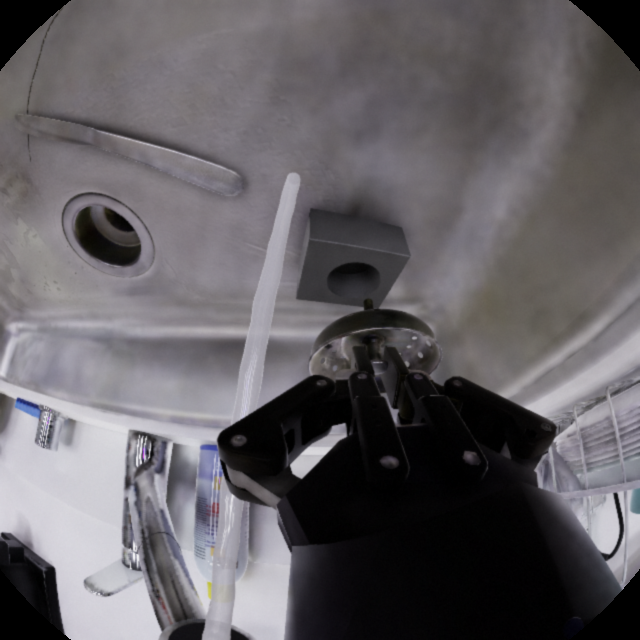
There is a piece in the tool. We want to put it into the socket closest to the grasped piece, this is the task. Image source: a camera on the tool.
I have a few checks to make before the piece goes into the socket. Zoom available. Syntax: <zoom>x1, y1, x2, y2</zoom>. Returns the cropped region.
<zoom>260, 190, 470, 400</zoom>
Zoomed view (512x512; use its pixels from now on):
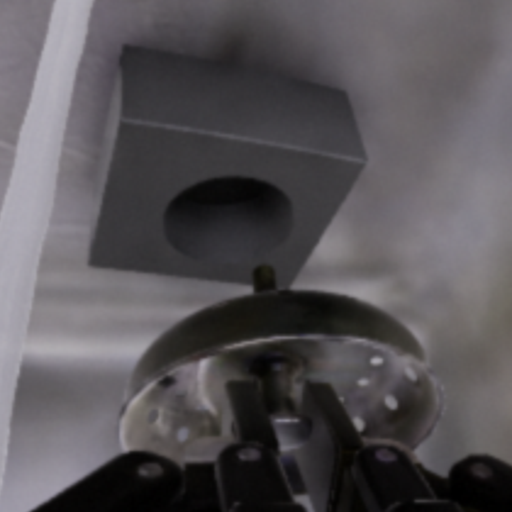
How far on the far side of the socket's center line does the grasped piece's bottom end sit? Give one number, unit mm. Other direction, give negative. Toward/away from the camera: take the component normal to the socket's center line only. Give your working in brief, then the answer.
Leading end at (263, 270), socket at (229, 223)
Gap along the axis ≈ 23.7 mm
Pushed straight in, it lands at (255, 207)
Its miss has a component of 12.8 px toward the camera
Scale that way ≈ 2.13 px/mm
Offset = 12.8 / 2.13 = 6.0 mm
So: -6.0
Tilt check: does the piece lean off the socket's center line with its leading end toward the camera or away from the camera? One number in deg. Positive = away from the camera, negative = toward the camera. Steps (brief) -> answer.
Leading end at (263, 270)
50 mm back along its center line: (281, 427)
If it were straight, that would be at (281, 435)
The difference has a component of 7.2 px toward the camera
At about 1.58 px/mm, that's 7.2 / 1.58 = 4.6 mm
Its back end leans asin(4.6 / 50) = 5° that way, so its leading end points away from the camera
So: 5
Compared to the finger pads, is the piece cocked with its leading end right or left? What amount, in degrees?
left, 2°
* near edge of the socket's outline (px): (222, 177)
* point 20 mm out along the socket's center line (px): (234, 275)
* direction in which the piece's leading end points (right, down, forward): [0.01, -0.79, 0.61]
